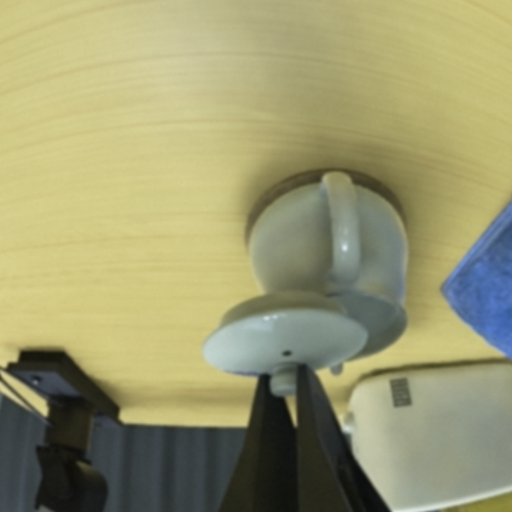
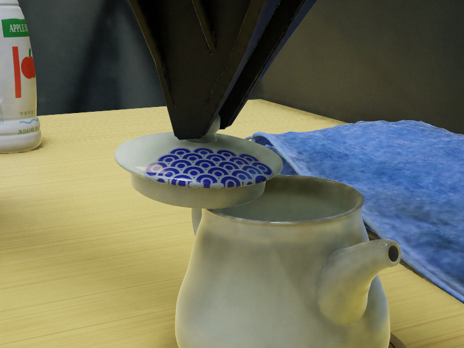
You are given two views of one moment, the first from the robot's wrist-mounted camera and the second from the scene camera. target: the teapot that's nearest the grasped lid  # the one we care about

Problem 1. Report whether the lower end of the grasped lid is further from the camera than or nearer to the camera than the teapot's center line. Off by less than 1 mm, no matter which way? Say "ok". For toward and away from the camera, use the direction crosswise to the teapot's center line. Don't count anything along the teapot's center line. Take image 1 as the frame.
Nearer
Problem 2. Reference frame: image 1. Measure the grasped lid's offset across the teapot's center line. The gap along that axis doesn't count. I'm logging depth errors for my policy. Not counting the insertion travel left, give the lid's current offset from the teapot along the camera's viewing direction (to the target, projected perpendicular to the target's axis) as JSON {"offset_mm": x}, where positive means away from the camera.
{"offset_mm": -20.5}
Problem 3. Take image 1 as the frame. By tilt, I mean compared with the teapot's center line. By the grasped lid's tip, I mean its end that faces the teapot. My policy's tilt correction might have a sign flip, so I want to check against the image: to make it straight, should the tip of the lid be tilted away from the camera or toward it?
The tip should be tilted away from the camera.
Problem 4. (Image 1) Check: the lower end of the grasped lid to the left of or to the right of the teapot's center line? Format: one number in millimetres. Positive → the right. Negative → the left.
-24.3
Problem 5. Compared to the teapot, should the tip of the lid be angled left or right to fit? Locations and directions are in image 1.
Right.
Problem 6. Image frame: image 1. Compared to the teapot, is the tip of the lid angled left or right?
Left.
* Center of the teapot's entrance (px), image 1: (341, 334)
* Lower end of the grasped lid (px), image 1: (282, 324)
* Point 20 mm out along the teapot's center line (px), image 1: (346, 374)
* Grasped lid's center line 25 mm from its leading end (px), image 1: (289, 384)
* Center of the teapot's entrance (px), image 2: (280, 195)
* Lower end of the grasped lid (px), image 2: (197, 184)
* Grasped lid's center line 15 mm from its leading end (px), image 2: (200, 146)
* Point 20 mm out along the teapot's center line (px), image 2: (280, 144)
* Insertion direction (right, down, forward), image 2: [0.02, 0.97, 0.26]
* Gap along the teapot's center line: 4.5 mm
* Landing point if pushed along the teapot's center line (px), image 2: (198, 195)
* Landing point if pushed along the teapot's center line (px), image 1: (282, 314)
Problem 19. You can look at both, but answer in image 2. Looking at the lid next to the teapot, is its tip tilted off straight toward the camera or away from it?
Its tip is tilted off away from the camera.
